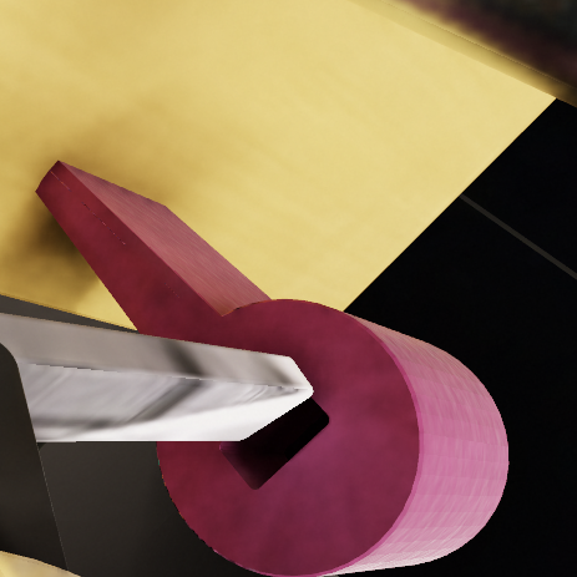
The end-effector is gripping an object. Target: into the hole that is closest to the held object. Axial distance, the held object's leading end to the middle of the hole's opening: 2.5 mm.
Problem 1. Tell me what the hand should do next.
Swing the object's tail end 3° toward the top of the picture and 3° further from the camera, pivoting on its leading end. Turn it 10° anticlockwise, as seen from its tail end. Shift the object 6.1 mm toward the bottom of the picture. Then push it straight in.
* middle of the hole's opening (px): (271,433)
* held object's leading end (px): (269,398)
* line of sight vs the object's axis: 24°
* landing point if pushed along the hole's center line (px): (276,399)
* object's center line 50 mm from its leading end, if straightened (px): (92,366)
